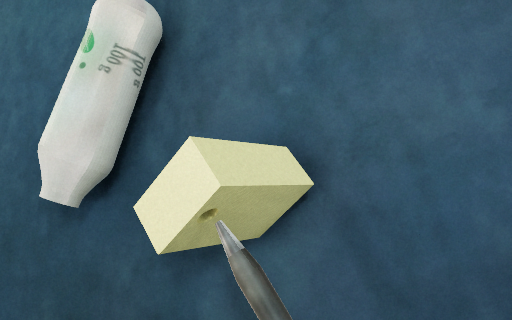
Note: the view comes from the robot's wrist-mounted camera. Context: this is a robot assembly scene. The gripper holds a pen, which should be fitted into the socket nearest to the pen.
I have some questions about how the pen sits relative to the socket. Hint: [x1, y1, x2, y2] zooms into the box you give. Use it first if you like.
[160, 170, 300, 310]
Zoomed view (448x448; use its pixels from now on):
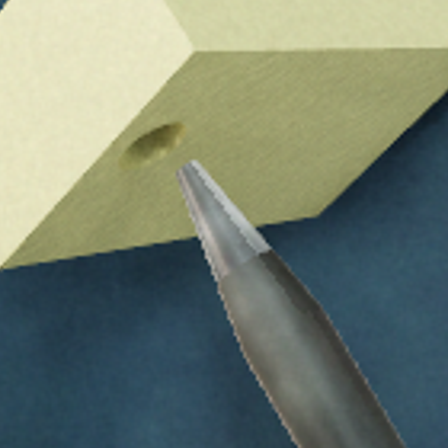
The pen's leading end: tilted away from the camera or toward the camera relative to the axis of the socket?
toward
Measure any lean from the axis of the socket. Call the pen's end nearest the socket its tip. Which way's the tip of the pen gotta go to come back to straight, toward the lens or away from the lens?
Away
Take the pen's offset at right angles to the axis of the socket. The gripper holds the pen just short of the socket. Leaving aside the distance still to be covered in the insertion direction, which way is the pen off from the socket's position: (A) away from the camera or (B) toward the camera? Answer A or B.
B
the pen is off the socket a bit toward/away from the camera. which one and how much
toward, 3.5 mm
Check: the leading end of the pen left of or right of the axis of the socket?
right
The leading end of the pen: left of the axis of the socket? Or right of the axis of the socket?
right
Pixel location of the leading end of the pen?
(186, 167)
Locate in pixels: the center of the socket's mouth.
(153, 146)
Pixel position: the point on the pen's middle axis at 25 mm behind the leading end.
(303, 365)
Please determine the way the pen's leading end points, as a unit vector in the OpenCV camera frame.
[-0.52, -0.79, 0.31]
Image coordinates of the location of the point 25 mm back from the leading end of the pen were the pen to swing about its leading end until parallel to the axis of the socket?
(302, 360)
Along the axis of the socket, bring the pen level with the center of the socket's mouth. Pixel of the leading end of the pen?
(161, 127)
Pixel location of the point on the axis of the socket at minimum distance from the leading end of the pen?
(176, 186)
